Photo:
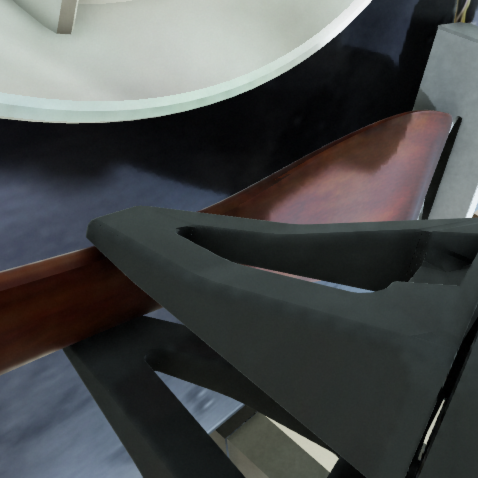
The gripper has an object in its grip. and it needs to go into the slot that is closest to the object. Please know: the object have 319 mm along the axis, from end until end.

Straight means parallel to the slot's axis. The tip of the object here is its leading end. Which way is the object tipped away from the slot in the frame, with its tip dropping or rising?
dropping
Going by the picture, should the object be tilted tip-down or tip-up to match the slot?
tip-up
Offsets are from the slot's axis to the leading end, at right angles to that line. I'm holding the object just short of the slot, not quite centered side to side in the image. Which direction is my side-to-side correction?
Leftward.
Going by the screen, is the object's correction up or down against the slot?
The correction is down on the screen.
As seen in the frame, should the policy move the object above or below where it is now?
Below
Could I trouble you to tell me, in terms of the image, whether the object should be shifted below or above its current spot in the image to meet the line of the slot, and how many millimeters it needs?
Below, 3 mm
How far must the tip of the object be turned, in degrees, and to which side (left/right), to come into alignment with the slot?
5.7 degrees, left
